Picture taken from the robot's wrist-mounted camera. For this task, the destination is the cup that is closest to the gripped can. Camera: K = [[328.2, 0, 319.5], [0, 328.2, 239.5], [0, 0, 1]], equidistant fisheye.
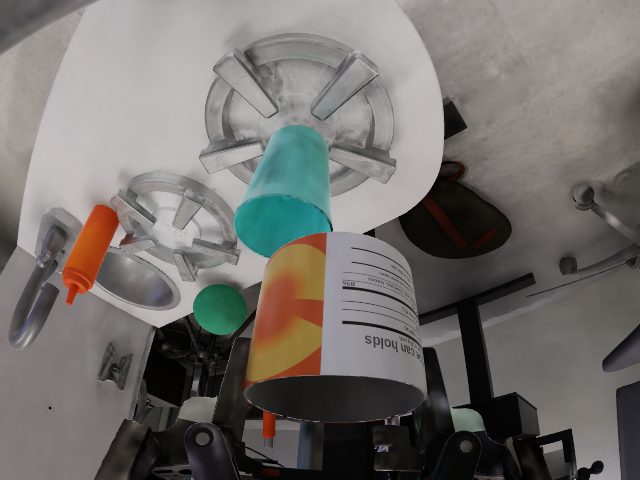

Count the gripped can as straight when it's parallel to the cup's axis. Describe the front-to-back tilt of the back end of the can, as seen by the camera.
Leaning toward the camera
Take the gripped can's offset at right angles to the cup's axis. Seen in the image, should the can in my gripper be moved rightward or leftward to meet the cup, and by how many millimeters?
Leftward, 27.6 mm
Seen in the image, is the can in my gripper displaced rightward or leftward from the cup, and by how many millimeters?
Rightward, 27.6 mm
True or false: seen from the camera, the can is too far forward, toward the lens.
False
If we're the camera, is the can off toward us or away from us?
away from us
